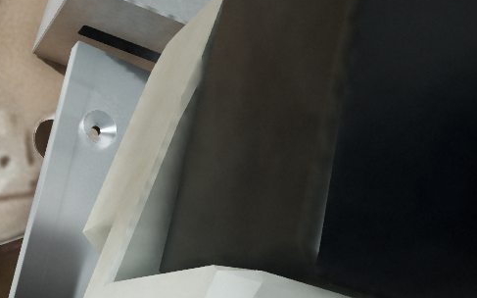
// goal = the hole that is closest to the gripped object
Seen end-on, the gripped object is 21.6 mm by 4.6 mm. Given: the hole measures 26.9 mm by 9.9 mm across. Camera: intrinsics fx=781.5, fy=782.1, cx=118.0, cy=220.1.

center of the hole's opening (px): (128, 47)
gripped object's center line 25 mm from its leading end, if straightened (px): (84, 150)
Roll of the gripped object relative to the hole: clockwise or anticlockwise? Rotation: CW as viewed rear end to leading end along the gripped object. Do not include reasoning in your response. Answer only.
clockwise
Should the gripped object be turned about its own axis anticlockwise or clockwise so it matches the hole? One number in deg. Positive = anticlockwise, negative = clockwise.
+7.1
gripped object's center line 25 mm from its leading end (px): (93, 144)
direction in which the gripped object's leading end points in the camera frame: [0.19, -0.91, 0.36]
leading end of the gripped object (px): (112, 59)
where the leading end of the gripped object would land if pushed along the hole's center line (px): (117, 43)
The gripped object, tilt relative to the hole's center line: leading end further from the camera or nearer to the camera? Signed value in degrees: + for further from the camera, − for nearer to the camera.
+17.6
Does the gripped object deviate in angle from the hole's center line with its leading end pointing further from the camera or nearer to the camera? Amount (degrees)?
further, 17.6 degrees
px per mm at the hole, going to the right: 3.8
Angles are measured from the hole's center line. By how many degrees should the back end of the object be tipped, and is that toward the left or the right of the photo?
3.8°, toward the left.
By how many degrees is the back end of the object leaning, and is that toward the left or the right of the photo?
3.8°, toward the right.
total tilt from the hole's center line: 18.0 degrees
